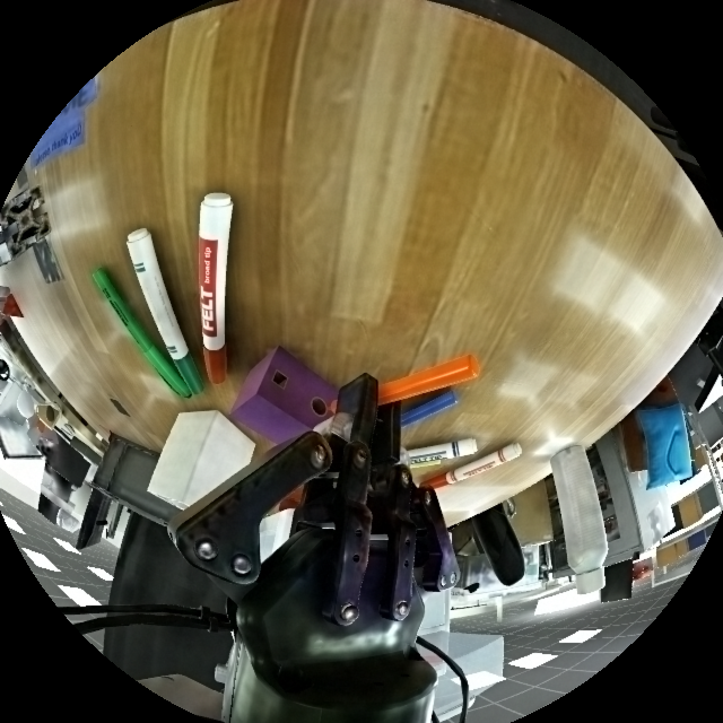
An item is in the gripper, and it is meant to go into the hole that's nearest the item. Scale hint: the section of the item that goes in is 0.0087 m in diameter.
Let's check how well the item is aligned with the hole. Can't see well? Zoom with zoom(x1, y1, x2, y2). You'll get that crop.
zoom(260, 360, 380, 480)
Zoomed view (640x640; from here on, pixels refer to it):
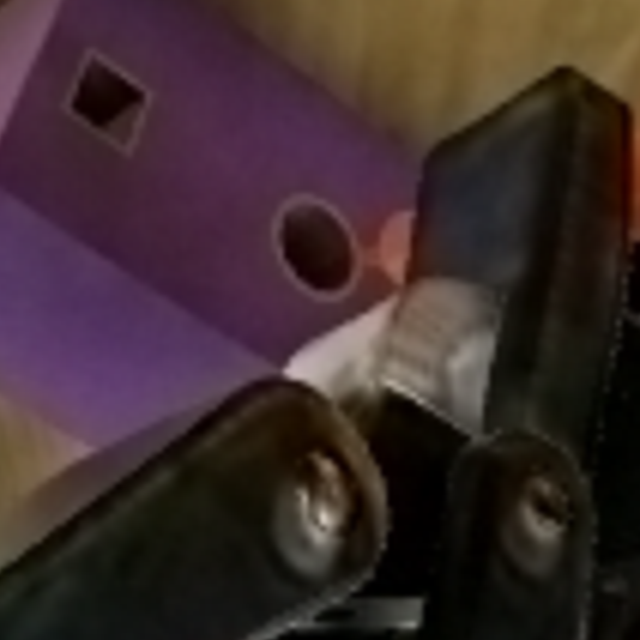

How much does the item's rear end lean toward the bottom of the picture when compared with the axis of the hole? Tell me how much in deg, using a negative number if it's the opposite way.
6

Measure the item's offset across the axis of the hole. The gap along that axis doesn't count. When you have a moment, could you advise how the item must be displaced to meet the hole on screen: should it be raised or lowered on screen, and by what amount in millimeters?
Raised, 3.9 mm

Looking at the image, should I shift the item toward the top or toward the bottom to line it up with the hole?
Shift it toward the top of the image.

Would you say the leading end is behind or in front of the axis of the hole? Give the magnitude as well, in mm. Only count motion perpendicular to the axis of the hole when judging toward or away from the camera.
Behind, 2.0 mm

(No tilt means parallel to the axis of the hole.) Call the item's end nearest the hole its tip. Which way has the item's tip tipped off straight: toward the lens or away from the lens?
Away from the lens, by 13°.

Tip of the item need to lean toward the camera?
Yes
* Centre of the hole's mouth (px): (317, 247)
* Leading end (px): (362, 262)
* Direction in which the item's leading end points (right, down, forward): [-0.65, 0.29, 0.70]
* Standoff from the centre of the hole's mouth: 3.4 mm
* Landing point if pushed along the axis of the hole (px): (343, 271)
